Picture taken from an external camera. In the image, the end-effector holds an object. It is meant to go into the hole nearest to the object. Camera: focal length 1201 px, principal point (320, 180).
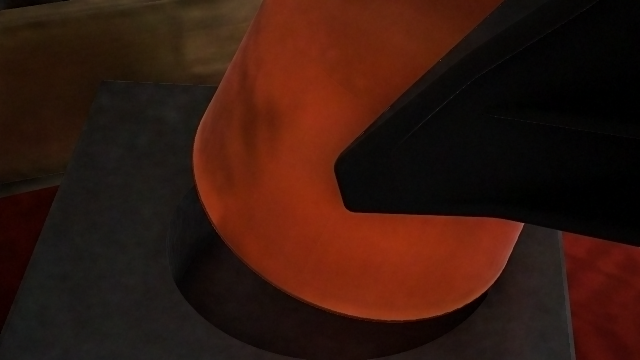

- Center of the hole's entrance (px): (333, 236)
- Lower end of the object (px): (356, 183)
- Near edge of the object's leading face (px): (347, 319)
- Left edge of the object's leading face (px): (191, 149)
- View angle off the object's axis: 45 deg
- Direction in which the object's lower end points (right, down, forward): [-0.27, 0.64, 0.72]
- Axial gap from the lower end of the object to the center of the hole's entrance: 12 mm
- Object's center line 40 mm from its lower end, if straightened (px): (361, 27)
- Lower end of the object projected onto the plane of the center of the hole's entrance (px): (355, 224)
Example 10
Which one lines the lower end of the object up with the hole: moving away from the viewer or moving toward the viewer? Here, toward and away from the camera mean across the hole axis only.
Toward
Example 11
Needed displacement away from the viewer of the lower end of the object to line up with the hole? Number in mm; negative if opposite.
-5
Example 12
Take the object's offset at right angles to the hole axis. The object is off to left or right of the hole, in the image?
Right
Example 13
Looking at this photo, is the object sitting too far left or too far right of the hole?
It's sitting too far right.
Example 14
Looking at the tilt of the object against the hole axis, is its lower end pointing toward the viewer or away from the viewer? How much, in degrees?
Away, 9 deg
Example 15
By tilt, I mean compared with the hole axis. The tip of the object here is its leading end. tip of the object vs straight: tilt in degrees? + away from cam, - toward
+9°
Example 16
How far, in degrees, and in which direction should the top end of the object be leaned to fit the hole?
15° to the left
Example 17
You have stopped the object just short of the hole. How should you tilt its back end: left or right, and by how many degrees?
Left, 15°
